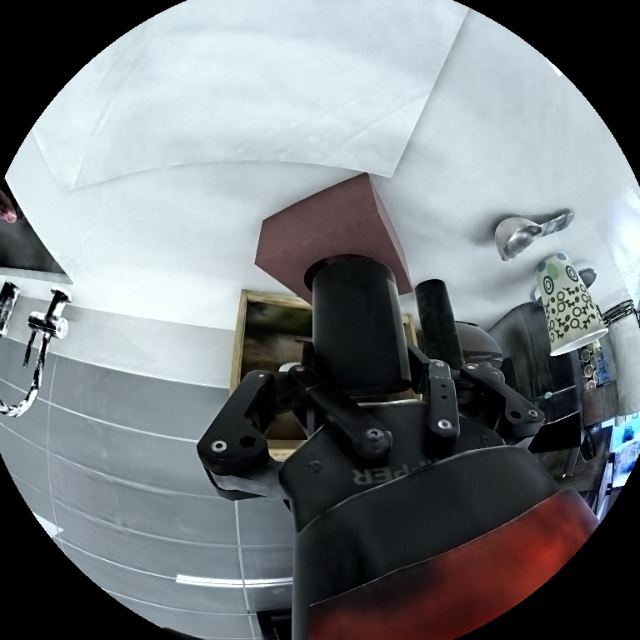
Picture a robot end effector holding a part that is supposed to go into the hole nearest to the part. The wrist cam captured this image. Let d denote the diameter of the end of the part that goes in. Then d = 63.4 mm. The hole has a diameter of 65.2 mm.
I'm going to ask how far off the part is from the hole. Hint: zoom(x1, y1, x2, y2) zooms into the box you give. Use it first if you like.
zoom(240, 220, 450, 430)
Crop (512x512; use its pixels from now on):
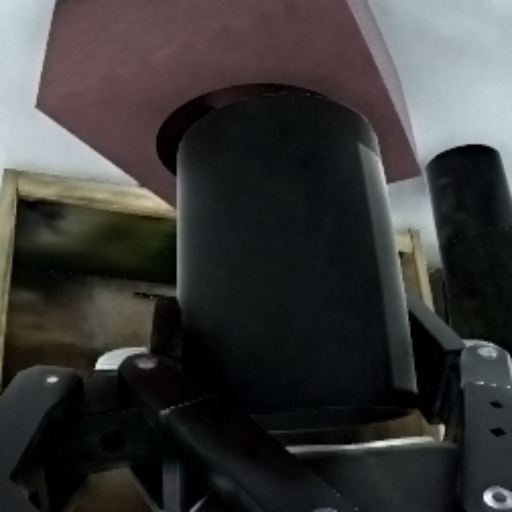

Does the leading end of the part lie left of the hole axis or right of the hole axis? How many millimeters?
6.5 mm right

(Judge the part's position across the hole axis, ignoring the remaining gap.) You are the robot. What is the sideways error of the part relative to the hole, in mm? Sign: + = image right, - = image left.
+6.5 mm

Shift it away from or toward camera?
Away

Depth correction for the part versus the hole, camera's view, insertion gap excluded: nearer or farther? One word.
farther

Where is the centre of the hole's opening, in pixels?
(256, 147)

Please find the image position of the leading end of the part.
(277, 150)

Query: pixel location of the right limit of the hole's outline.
(356, 140)

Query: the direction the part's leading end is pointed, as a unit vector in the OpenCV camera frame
[-0.02, -0.92, 0.39]

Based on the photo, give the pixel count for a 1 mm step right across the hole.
3.1

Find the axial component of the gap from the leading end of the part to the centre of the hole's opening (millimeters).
4.1

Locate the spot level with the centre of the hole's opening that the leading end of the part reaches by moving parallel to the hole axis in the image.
(276, 139)
